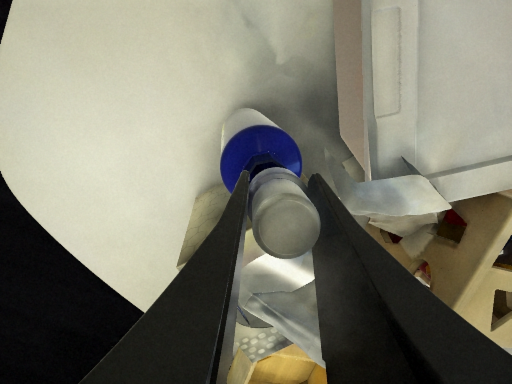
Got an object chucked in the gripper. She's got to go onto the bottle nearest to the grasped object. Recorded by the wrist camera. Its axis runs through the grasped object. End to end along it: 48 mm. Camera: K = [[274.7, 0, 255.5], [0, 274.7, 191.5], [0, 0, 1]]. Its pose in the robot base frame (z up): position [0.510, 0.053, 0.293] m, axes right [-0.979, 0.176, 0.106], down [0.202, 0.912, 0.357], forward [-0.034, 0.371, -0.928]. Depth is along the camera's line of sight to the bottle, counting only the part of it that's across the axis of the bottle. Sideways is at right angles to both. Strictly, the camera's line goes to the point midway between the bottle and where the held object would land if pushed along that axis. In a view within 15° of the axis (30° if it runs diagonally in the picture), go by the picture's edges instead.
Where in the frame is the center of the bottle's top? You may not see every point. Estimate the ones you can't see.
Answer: [267, 181]

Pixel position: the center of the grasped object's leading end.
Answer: [275, 196]

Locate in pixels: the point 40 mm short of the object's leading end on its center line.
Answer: [285, 221]

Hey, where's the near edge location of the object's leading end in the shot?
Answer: [263, 169]

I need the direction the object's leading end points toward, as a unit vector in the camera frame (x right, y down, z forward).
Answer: [-0.01, -0.20, 0.98]

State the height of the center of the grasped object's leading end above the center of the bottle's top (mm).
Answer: 10 mm

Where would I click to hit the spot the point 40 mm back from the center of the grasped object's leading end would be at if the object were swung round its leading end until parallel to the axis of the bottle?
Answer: [295, 238]

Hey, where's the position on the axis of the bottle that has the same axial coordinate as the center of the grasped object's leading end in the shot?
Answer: [270, 187]

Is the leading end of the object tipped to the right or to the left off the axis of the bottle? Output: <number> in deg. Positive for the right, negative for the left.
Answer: +1

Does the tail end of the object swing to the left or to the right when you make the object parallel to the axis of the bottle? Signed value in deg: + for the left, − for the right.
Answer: -1

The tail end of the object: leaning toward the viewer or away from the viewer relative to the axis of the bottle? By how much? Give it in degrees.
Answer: Toward, 11°

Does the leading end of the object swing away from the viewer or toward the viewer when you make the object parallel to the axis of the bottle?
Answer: Toward

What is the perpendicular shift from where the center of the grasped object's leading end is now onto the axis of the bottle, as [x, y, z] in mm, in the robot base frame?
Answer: [1.9, -5.0, 0.0]

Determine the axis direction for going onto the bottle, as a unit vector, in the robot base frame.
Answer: [0.00, 0.00, -1.00]

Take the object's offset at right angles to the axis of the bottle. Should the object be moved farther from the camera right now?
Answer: No

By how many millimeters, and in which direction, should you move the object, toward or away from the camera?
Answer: 5 mm toward the camera

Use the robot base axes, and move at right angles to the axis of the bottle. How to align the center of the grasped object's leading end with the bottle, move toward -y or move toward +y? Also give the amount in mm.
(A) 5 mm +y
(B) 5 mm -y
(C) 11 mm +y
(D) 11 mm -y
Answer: B
